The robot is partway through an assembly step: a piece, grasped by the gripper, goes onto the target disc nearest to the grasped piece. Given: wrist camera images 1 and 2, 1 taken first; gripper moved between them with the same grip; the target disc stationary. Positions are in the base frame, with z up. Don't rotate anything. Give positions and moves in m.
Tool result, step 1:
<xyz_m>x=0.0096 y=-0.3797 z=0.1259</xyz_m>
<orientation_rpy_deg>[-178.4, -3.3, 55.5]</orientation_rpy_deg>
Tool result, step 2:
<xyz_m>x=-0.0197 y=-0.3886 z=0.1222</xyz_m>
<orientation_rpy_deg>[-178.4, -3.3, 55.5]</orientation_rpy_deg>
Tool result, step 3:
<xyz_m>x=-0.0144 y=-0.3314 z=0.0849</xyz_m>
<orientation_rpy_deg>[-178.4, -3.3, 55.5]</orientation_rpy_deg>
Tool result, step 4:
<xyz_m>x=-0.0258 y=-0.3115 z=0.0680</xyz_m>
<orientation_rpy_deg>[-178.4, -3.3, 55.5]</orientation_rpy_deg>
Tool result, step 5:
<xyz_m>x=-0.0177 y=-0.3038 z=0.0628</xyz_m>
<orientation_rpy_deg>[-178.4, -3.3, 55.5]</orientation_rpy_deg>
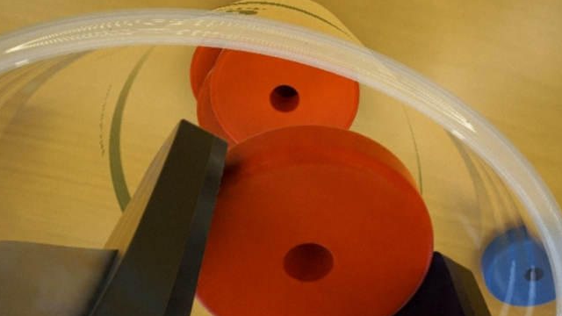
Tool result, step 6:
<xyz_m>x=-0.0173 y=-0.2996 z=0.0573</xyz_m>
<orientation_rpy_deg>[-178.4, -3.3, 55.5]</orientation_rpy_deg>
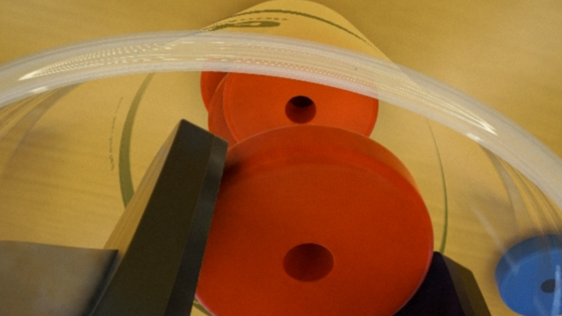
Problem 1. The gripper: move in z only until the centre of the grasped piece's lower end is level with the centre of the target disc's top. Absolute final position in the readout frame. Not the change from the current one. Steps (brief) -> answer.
Now at x=-0.0173 y=-0.2996 z=0.0573
Move by x=0.0000 y=0.0000 z=-0.0420
x: -0.0173 + 0.0000 = -0.0173
y: -0.2996 + 0.0000 = -0.2996
z: 0.0573 - 0.0420 = 0.0153
Answer: x=-0.0173 y=-0.2996 z=0.0153
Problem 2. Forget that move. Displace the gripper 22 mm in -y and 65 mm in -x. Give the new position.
x=-0.0823 y=-0.3216 z=0.0573
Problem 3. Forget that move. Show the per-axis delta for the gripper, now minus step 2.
x=0.0024 y=0.0890 z=-0.0649
